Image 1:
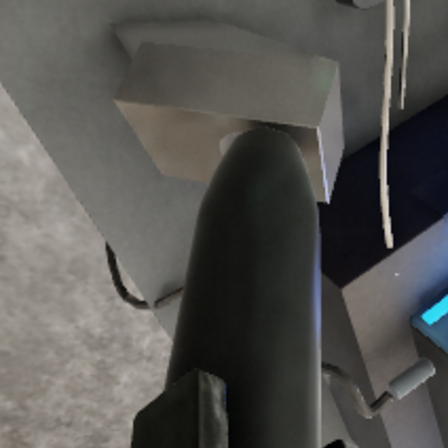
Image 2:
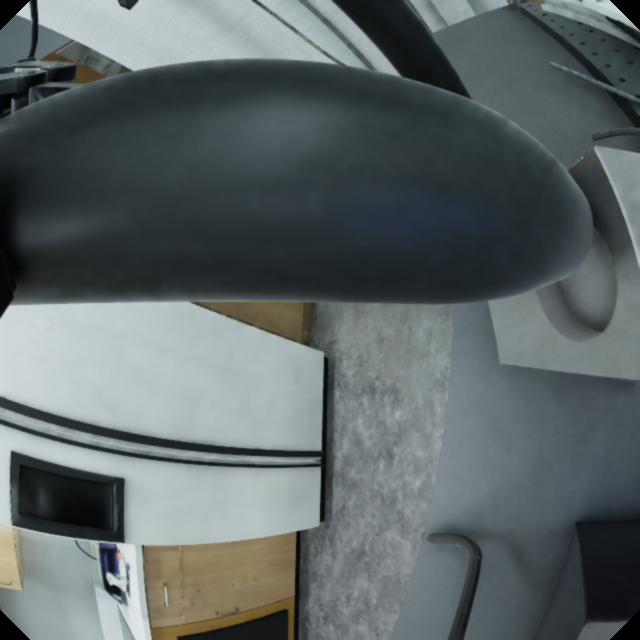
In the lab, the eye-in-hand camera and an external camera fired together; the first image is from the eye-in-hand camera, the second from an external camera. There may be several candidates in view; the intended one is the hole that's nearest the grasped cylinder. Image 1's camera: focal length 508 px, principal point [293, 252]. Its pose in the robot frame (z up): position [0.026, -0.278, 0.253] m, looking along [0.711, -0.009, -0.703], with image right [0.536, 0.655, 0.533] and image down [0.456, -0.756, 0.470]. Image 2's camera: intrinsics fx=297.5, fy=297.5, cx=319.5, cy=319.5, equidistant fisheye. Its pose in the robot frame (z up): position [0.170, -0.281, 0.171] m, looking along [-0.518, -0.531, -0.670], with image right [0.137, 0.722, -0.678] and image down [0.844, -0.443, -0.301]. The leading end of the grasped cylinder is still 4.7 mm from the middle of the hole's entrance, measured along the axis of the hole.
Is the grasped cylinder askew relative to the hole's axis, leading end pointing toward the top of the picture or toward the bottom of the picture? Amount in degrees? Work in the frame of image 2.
Down, 13°

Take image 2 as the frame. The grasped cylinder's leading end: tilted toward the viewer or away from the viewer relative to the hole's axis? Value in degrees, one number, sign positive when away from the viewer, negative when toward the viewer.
+13

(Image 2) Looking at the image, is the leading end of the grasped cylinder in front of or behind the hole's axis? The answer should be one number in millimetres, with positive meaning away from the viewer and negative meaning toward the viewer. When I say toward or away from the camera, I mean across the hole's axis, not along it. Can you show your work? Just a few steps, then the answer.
Image 2: leading end at [554, 229], hole at [569, 278]
Image 1: leading end at [265, 152], hole at [262, 159]
Let g be the gap along the axis, d the offset away from image 2's camera, and s the offset downward in image 2
s ≈ -12.6 mm
In image 2 it looks 0.4 mm out along the axis: 0.72 g + 0.69 d + 0.07 s = 0.4
In image 1 it looks 0.2 mm across the axis (right is positive): -0.98 d + 0.22 s = 0.2
Solving: g = 4.7 mm, d = -3.0 mm
So: -3.0

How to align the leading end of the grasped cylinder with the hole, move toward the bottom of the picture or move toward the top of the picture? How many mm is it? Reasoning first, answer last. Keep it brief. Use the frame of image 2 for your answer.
Leading end at [554, 229], hole at [569, 278]
Gap along the axis ≈ 4.7 mm
Pushed straight in, it lands at [566, 227]
Its miss has a component of 50.3 px toward the top of the picture
Scale that way ≈ 4.0 px/mm
Offset = 50.3 / 4.0 = 12.6 mm
So: Down, 12.6 mm

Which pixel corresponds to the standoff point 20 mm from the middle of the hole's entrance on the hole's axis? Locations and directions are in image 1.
[246, 204]

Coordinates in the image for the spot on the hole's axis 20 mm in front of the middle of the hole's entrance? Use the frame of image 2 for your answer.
[512, 291]

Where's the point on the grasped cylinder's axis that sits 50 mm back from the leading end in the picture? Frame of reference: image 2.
[360, 186]

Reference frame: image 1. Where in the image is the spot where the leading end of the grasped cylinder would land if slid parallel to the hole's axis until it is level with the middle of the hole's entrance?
[268, 142]

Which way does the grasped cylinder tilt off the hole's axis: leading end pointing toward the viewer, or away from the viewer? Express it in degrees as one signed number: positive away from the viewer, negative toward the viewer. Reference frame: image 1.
+16
